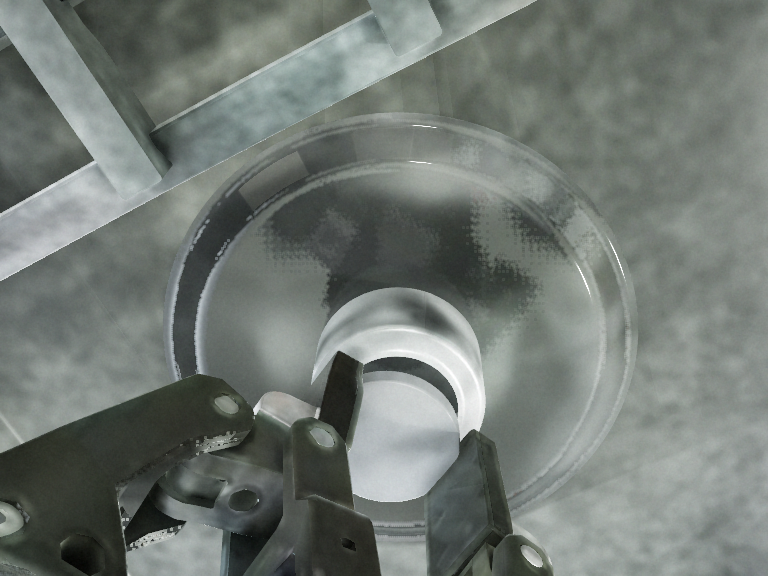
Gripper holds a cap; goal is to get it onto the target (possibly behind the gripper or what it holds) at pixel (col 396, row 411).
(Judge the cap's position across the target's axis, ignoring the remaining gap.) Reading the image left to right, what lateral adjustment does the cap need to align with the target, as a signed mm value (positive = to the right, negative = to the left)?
+1.6 mm
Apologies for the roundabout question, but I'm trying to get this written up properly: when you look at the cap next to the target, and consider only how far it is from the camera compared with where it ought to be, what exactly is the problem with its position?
It's too far from the camera
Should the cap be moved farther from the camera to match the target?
No
